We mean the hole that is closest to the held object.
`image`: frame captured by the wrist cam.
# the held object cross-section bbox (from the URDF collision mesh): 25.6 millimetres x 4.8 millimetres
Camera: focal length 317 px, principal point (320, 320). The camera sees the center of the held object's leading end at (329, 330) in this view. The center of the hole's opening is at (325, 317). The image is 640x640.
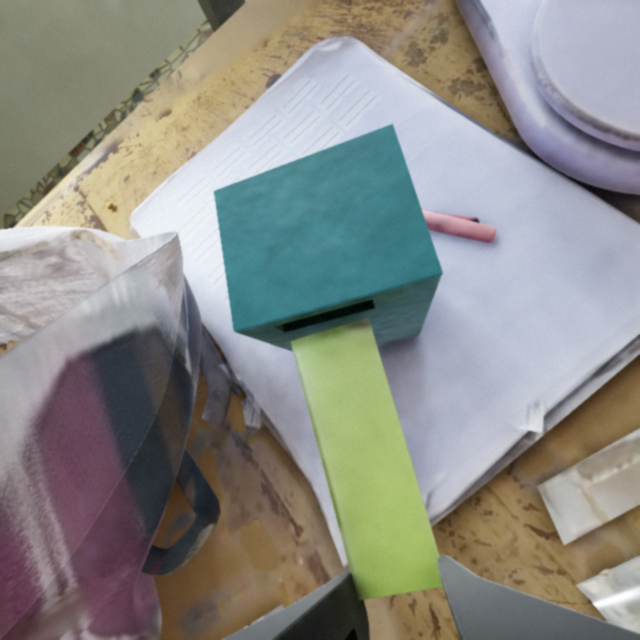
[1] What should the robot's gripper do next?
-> Swing the held object's back end 3 deg to the left and 7 deg nearer to the camera, pivoting on its leading end. Roll it 2 deg anticlockwise, as seen from its back end. Shift the held object 2.0 mm nearer to the camera. Then push it straight in.

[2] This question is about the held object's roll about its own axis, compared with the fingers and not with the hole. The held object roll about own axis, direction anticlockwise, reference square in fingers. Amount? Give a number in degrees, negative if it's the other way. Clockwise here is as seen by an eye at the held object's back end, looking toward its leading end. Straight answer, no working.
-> -2

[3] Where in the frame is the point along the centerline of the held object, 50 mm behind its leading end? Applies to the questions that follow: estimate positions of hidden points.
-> (375, 492)

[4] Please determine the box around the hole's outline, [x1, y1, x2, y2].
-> [272, 299, 375, 332]

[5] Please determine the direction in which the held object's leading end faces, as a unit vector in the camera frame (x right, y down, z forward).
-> [-0.26, -0.95, 0.14]

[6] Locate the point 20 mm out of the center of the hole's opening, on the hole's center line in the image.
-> (339, 380)

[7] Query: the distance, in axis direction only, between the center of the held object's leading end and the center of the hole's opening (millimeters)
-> 4.0 mm

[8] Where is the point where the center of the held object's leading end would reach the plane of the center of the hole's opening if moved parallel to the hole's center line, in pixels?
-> (327, 318)

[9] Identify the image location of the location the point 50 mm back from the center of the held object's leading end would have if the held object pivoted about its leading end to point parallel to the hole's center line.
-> (368, 502)

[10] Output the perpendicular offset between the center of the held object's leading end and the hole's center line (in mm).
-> 2.1 mm
